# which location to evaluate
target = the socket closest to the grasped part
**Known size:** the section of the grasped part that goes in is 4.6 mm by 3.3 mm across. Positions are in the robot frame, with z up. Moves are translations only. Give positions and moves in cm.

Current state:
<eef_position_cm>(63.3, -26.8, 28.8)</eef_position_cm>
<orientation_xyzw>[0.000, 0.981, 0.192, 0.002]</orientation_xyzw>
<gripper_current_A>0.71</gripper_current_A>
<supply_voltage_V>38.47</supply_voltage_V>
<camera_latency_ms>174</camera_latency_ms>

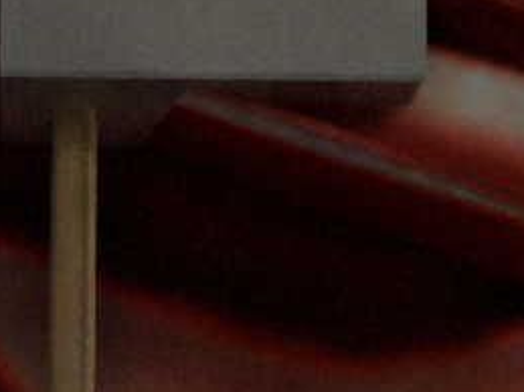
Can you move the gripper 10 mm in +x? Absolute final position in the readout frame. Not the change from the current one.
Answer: (64.3, -26.8, 28.8)
